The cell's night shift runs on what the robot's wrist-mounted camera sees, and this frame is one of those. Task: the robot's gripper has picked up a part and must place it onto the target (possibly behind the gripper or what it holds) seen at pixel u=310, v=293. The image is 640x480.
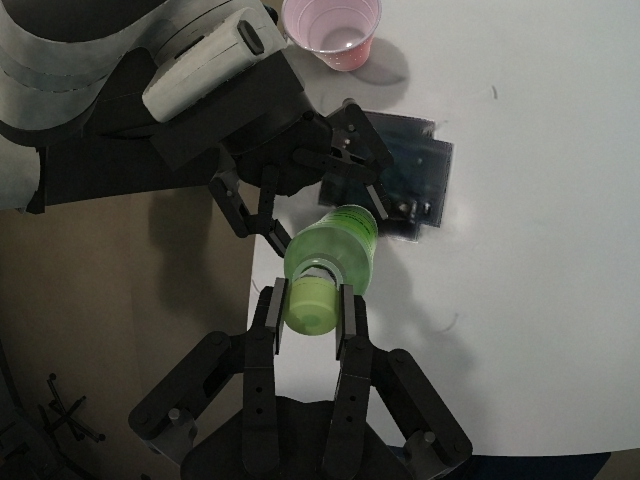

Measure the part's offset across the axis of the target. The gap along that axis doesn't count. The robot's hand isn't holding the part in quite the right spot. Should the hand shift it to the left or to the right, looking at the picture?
It should shift it to the left.
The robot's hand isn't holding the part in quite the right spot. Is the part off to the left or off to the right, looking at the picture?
It's off to the right.
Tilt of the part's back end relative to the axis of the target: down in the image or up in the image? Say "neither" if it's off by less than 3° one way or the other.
down
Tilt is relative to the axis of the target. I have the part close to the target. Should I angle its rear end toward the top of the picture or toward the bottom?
Top
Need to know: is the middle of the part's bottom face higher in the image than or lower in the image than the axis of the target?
higher
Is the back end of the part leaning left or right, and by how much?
Right, 8°
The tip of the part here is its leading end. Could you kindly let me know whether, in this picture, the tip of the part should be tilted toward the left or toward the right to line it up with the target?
The tip should be tilted toward the right.
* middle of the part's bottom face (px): (312, 295)
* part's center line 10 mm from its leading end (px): (311, 309)
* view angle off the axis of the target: 24°
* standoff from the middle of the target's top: 8 mm
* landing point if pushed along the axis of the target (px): (315, 290)
